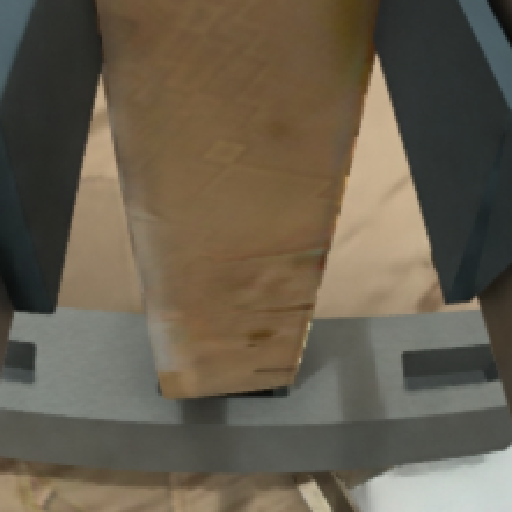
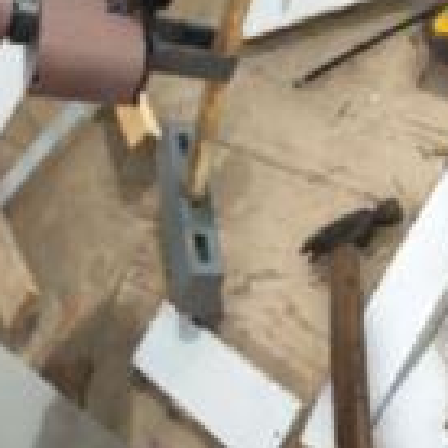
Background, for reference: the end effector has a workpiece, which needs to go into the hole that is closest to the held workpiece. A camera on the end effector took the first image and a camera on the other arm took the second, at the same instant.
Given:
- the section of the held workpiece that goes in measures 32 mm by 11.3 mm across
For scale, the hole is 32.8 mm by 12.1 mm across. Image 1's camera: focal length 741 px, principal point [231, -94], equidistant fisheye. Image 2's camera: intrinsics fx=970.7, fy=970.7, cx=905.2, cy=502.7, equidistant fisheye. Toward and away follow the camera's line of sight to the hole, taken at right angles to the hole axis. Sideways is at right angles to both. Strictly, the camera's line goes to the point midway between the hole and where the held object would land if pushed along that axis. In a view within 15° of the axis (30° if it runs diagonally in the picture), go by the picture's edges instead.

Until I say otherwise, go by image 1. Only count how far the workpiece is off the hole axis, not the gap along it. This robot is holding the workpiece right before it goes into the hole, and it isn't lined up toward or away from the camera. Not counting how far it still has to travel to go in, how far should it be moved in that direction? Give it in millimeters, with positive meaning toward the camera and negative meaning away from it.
-1.5 mm

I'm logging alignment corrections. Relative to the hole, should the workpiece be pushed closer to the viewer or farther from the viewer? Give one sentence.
It should be pushed farther from the viewer.

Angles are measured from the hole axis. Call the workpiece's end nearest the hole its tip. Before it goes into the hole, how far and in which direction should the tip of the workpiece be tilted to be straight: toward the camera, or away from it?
8° toward the camera

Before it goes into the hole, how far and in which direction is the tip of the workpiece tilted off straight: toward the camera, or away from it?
8° away from the camera

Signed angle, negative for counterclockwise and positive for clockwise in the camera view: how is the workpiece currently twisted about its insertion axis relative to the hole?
-7°

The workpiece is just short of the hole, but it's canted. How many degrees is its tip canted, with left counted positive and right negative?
-4°

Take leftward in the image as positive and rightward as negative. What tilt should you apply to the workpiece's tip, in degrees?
4°

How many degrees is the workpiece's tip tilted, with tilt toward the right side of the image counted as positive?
4°

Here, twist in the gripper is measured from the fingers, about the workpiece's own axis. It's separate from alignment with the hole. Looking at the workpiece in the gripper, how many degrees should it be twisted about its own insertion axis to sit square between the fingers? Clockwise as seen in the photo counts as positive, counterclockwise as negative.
7°
